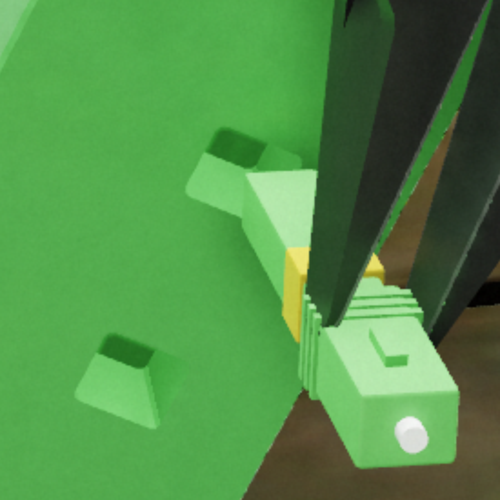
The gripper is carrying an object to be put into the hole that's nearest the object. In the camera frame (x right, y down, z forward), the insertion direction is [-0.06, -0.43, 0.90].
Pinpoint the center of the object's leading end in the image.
(278, 198)
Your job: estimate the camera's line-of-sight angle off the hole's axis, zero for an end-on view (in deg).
27 deg
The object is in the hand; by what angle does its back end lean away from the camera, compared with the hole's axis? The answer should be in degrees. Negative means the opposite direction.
-1
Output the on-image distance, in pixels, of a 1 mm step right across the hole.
10.6
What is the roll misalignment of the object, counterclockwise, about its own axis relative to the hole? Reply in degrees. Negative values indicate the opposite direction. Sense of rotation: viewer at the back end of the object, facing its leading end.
24
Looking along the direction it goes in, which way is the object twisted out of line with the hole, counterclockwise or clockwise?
It's twisted 24° counterclockwise out of line.
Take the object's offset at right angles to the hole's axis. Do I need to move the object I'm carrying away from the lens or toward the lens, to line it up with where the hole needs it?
I need to move it toward the lens.
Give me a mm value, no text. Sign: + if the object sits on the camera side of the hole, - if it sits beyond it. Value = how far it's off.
-2.0
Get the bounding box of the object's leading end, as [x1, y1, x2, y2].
[240, 166, 317, 229]
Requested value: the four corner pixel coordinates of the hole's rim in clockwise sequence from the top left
(219, 123), (306, 158), (268, 228), (181, 193)
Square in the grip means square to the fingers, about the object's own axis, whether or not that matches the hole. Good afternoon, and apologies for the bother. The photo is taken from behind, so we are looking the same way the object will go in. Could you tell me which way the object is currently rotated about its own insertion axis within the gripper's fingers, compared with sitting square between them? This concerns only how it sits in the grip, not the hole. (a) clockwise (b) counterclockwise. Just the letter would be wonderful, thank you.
b
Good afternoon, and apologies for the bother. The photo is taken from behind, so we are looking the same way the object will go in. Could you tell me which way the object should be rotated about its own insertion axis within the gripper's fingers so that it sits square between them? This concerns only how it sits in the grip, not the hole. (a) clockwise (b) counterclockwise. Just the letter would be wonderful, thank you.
a
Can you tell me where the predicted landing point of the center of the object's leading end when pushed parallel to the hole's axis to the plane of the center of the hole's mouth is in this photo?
(275, 187)
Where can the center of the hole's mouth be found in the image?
(243, 176)
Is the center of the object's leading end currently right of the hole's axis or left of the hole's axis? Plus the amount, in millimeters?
right, 2.6 mm
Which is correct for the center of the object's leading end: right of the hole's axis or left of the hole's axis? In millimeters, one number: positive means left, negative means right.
-2.6
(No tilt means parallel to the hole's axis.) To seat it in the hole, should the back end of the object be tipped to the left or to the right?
left
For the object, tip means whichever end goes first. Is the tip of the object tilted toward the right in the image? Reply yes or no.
no
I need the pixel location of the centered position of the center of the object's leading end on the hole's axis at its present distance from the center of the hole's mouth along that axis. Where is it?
(246, 187)
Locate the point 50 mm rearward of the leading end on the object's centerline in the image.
(408, 430)
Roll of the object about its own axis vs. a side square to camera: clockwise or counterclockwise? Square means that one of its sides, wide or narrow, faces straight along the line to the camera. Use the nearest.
clockwise
